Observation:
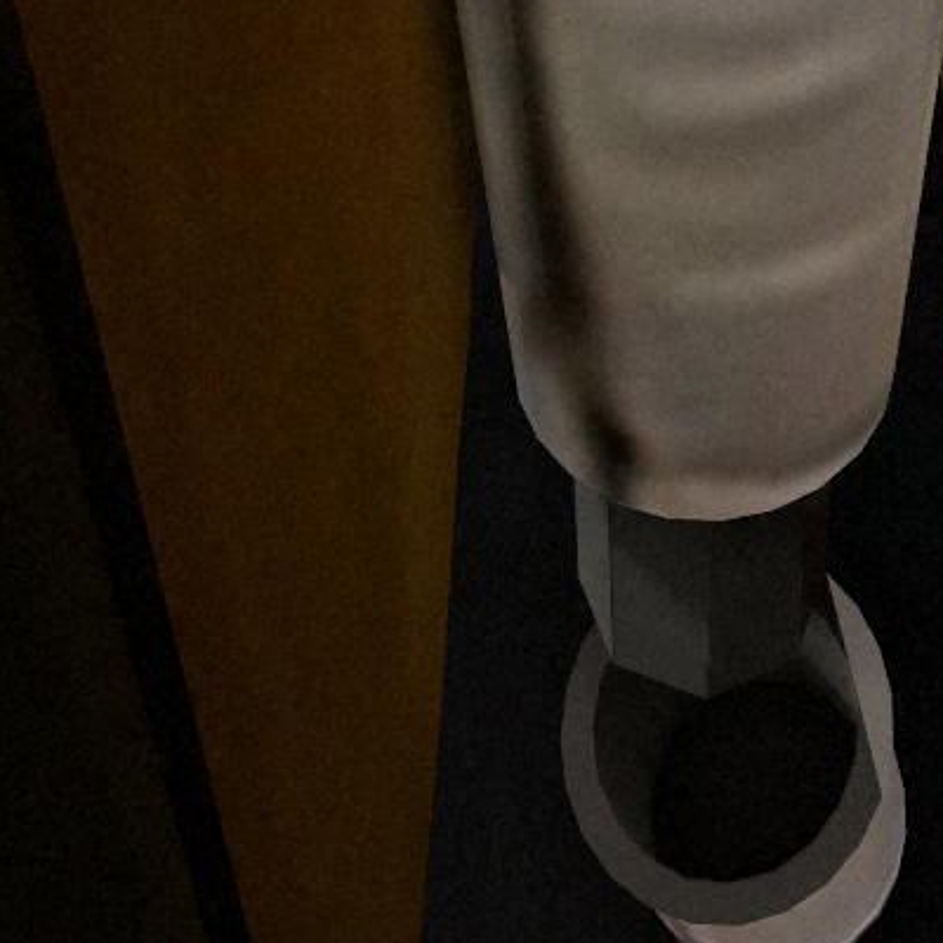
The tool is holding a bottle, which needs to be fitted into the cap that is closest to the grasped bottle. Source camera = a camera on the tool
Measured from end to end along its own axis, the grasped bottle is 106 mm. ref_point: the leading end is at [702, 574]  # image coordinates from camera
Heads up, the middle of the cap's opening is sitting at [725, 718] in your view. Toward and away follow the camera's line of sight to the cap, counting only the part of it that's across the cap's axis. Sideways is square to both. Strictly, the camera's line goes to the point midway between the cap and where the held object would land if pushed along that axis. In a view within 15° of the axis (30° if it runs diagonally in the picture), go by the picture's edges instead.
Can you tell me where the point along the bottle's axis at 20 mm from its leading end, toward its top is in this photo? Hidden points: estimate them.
[702, 380]
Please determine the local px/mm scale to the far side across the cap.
15.7
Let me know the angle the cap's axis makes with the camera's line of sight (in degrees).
17.7
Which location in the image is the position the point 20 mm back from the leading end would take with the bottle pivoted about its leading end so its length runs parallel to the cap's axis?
[653, 451]
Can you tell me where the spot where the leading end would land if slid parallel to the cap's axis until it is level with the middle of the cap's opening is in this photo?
[715, 608]
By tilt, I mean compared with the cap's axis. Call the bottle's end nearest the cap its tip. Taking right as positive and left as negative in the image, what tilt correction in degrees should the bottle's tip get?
13.4°
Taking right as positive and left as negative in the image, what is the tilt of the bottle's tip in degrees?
-13.4°
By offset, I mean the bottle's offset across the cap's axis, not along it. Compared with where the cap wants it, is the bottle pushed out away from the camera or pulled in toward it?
Pushed out
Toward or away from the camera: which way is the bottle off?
Away from the camera
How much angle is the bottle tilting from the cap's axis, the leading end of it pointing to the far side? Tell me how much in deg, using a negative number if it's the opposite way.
-9.1
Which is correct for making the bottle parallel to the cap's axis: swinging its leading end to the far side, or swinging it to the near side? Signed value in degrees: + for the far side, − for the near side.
9.1
